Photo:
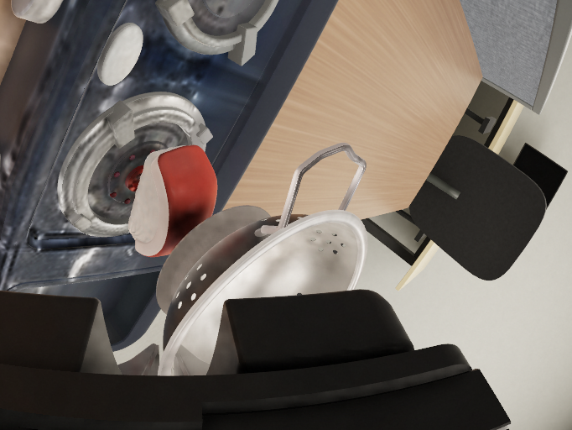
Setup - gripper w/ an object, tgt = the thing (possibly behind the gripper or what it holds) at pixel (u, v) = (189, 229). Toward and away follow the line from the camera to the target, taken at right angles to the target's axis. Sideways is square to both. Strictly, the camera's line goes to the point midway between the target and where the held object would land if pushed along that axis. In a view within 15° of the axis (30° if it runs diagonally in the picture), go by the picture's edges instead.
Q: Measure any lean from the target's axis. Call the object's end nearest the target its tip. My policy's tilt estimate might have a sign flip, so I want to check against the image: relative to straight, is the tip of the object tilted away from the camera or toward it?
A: The tip is tilted away from the camera.

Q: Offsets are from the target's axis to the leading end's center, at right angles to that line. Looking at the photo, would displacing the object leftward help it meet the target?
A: No

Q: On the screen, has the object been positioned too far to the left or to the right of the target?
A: It has been positioned too far to the left.

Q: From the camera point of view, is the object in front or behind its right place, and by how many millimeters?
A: Behind, 3.6 mm

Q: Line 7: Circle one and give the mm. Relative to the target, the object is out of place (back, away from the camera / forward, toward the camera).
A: Back, away from the camera, 3.6 mm
